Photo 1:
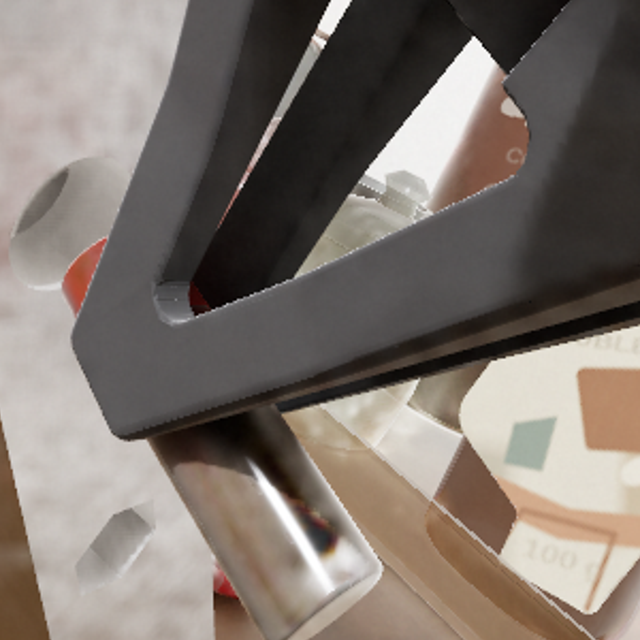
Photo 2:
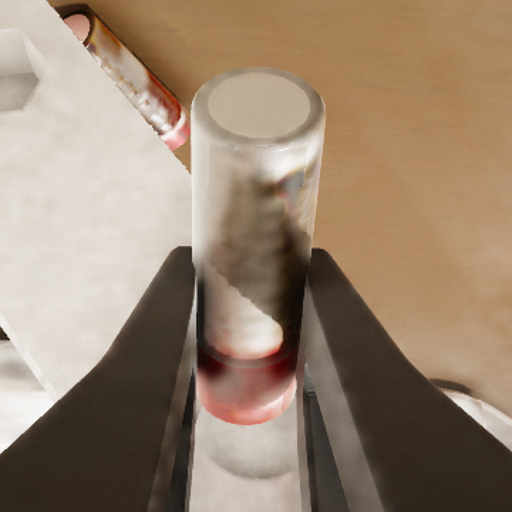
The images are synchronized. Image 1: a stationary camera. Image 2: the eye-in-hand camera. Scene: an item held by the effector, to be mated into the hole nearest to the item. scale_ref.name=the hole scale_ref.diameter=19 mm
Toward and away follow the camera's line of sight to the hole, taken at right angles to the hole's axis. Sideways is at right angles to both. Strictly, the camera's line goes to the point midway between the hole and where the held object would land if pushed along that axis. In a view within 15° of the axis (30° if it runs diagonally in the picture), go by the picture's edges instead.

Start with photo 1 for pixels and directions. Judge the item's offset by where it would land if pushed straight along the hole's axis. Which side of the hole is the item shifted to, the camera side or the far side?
The far side, 2.3 mm.

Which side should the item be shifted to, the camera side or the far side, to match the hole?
The camera side, 2.3 mm.

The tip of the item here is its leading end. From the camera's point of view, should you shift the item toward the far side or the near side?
The near side

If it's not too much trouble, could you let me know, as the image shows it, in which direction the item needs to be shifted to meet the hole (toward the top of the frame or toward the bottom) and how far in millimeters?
Toward the top of the frame, 1.0 mm

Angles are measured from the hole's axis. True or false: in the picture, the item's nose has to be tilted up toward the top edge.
False

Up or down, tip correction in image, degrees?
Down 18°
